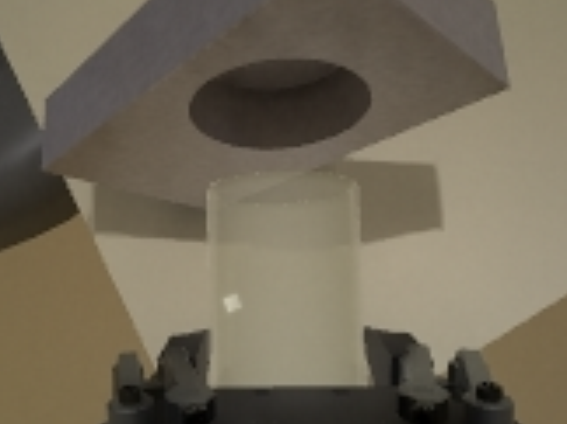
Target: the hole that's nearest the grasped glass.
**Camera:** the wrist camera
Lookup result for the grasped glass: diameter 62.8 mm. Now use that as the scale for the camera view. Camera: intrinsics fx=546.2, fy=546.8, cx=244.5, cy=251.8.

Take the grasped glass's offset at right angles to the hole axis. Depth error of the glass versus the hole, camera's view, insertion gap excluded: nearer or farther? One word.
farther
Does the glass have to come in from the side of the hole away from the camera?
Yes
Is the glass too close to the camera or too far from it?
Too far
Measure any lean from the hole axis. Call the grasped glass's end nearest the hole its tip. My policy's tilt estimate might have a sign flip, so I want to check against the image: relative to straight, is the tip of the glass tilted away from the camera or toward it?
The tip is tilted toward the camera.
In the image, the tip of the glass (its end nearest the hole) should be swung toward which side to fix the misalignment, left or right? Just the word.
left
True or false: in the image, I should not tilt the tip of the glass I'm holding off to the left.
False
